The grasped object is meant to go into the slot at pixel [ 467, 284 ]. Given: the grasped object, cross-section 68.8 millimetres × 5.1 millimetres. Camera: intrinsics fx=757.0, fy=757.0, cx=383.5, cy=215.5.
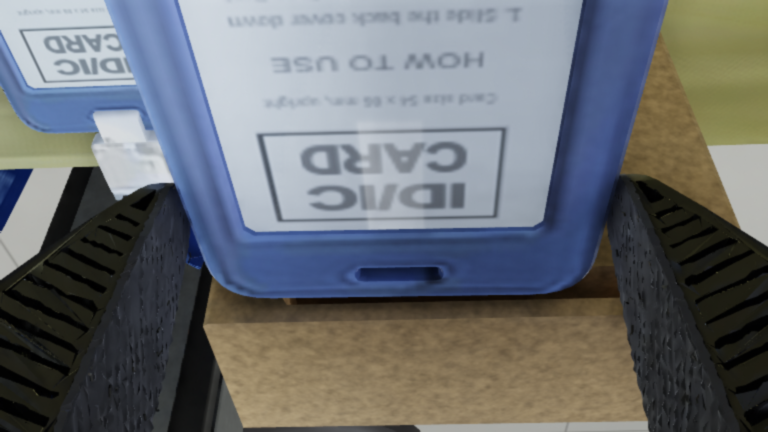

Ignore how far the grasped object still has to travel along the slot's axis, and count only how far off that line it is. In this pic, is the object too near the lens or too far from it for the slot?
Too near
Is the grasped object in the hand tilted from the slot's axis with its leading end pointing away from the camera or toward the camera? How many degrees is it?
away, 2°
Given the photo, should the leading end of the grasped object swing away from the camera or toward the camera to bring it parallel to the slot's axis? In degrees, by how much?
toward, 2°
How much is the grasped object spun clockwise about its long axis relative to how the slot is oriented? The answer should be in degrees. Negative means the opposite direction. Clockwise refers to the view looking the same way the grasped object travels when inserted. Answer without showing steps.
1
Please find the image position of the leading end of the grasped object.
[400, 287]
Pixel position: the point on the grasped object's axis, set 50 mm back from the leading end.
[389, 81]
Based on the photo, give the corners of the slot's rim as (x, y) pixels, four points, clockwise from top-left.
[285, 273], [649, 265], [658, 296], [282, 304]
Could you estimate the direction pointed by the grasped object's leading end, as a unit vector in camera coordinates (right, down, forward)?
[0.05, 0.64, 0.77]
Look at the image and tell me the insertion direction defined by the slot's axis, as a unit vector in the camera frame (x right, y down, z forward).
[0.04, 0.66, 0.75]
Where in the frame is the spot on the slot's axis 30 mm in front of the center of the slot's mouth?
[474, 175]
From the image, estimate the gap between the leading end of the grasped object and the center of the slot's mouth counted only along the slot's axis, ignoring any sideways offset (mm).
3.3 mm
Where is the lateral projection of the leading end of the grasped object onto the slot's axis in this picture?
[467, 274]
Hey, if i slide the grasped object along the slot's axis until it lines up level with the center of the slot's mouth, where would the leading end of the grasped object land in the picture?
[400, 298]
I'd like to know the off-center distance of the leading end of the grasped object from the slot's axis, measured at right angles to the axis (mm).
13.1 mm
